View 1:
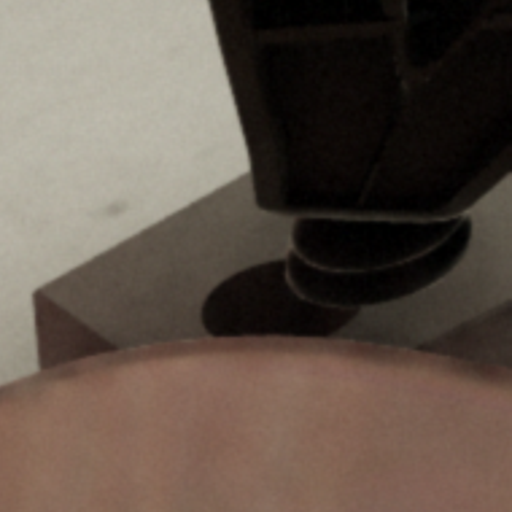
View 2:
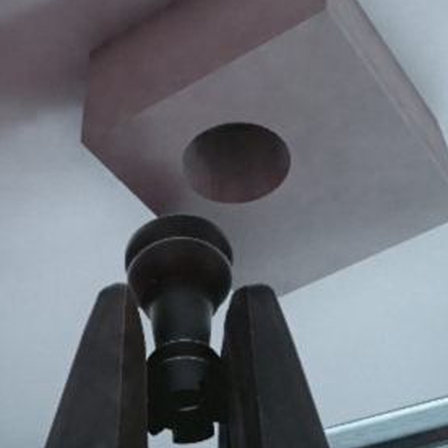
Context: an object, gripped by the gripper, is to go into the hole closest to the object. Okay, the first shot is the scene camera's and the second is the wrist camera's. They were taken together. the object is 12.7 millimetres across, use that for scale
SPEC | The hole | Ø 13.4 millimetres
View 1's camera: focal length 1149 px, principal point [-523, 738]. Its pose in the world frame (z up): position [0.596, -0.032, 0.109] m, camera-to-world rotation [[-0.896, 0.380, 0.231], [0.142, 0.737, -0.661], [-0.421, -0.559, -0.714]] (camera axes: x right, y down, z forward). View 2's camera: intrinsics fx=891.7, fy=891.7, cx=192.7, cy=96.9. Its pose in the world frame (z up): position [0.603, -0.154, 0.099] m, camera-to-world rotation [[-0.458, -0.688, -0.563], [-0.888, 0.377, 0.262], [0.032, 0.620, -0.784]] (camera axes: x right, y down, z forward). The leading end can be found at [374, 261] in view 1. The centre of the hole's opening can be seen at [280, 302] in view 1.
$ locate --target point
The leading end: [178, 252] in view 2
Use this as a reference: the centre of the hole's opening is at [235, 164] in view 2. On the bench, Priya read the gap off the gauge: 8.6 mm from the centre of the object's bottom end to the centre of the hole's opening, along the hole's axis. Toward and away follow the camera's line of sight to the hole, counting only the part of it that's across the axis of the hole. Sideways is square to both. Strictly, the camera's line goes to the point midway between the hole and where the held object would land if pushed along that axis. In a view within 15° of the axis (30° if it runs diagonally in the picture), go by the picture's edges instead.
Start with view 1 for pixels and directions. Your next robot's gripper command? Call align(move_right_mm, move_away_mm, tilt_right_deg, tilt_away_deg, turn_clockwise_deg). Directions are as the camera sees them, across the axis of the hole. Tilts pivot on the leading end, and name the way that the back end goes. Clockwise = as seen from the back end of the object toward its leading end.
align(-6.7, 6.4, 4, 0, 0)

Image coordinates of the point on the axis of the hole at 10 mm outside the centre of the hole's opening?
[289, 213]

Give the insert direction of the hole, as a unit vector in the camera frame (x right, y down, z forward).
[0.42, 0.56, 0.71]

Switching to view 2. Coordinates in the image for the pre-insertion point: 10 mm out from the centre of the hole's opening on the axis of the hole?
[242, 224]

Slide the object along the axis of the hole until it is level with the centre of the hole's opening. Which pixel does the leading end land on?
[177, 200]

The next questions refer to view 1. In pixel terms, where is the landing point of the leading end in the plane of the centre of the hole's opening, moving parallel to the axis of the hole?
[361, 340]

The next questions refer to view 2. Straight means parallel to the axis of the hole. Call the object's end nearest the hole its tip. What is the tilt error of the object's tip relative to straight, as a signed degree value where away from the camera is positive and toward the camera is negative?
+4°
